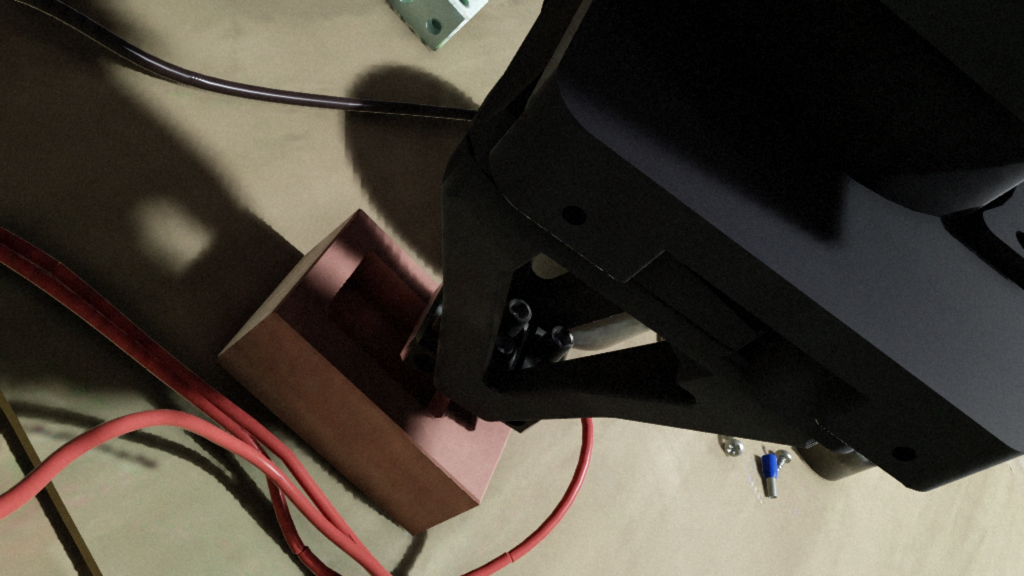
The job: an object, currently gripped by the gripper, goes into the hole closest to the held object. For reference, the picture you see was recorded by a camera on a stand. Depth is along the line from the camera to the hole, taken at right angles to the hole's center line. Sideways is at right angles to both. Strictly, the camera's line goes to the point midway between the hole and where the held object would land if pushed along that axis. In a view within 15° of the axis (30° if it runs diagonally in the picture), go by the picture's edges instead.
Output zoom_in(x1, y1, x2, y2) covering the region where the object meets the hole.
zoom_in(250, 160, 650, 560)
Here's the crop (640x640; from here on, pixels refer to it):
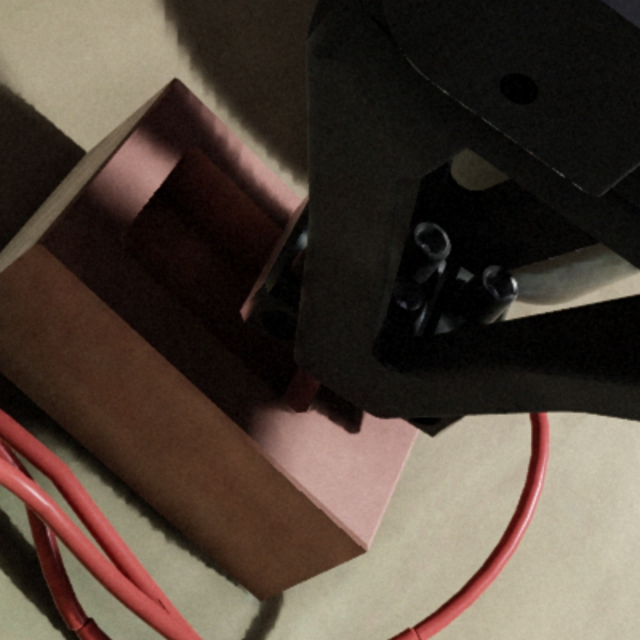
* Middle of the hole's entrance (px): x=246, y=277
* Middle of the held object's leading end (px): x=362, y=325
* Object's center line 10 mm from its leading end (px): x=396, y=290
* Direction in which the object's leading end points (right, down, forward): [-0.47, 0.51, 0.72]
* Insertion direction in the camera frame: [-0.68, 0.44, 0.59]
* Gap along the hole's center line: 5.8 mm
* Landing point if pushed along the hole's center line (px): x=335, y=341
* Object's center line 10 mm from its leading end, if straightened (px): x=412, y=294

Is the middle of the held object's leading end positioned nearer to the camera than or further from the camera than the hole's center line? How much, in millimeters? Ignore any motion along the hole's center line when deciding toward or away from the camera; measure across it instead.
7.9 mm further

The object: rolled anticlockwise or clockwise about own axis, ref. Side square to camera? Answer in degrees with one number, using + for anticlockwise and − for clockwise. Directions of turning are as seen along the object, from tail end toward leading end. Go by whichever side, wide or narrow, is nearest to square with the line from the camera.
16

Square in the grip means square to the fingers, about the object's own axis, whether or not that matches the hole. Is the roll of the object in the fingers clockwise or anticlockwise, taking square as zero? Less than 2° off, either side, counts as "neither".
neither

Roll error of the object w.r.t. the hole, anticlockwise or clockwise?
Anticlockwise

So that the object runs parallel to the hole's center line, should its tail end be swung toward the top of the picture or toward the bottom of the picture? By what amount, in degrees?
9° down

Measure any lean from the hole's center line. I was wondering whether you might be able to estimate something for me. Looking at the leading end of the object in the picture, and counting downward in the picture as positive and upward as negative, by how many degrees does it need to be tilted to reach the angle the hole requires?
-9°

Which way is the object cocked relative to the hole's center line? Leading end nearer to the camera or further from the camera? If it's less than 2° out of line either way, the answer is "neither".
Further

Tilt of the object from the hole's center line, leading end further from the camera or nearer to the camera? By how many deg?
11° further
